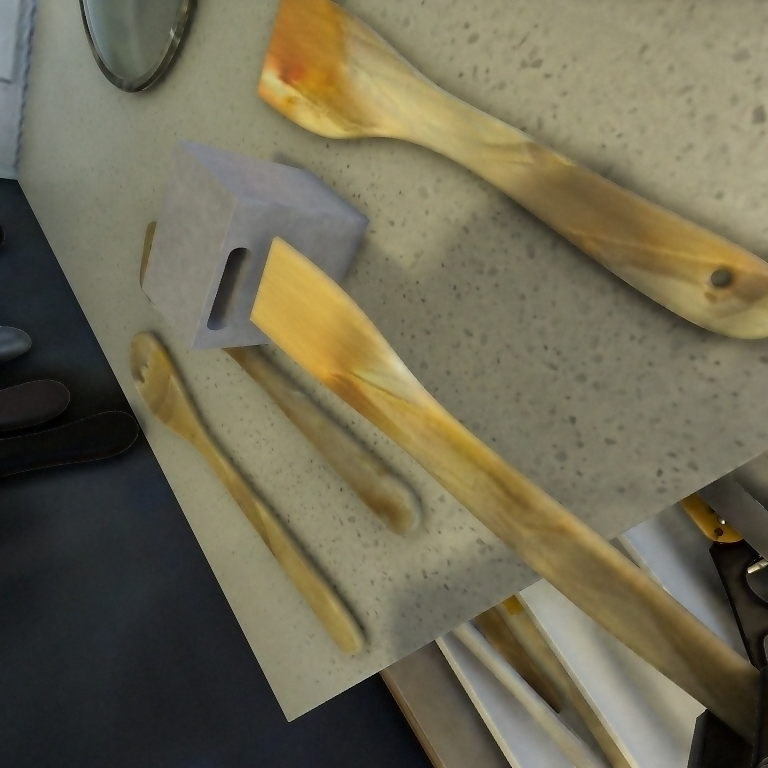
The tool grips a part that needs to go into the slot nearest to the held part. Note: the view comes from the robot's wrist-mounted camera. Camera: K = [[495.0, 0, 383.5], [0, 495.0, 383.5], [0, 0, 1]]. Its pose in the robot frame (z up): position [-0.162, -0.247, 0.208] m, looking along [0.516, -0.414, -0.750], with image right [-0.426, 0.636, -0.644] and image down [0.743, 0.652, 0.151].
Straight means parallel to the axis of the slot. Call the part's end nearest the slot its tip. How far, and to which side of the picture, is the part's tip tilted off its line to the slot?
5° to the left

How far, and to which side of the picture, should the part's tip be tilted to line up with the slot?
5° to the right

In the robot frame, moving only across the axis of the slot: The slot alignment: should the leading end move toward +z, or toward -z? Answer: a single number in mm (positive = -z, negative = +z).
-3.3

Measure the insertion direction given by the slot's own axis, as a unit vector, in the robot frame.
[0.00, -1.00, 0.00]

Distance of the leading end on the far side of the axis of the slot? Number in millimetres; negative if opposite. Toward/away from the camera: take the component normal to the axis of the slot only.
-7.1

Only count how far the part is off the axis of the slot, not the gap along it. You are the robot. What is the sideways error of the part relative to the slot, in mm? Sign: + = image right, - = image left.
+14.0 mm

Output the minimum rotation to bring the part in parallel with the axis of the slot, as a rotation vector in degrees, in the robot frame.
[2, 0, -5]

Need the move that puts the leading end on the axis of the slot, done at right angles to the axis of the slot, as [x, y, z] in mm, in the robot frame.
[15.4, 0.0, 3.3]

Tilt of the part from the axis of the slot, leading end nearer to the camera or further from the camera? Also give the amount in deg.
further, 2°

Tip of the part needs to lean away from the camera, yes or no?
No

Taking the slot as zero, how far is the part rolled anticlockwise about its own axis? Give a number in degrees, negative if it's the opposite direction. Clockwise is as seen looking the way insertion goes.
0

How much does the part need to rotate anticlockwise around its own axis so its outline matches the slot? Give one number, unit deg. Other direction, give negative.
0

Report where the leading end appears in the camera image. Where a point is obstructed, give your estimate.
[263, 279]

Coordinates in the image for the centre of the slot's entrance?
[228, 291]

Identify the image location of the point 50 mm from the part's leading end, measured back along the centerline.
[344, 346]

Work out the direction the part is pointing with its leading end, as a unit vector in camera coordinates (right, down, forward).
[-0.69, -0.58, 0.43]

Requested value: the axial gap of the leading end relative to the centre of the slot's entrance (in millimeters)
14.3 mm

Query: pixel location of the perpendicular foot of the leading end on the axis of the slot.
[246, 310]

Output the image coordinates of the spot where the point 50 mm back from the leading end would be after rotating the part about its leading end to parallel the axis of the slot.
[336, 356]

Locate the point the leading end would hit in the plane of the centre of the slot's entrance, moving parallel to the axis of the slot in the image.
[245, 260]

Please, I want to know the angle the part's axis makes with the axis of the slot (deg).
5°
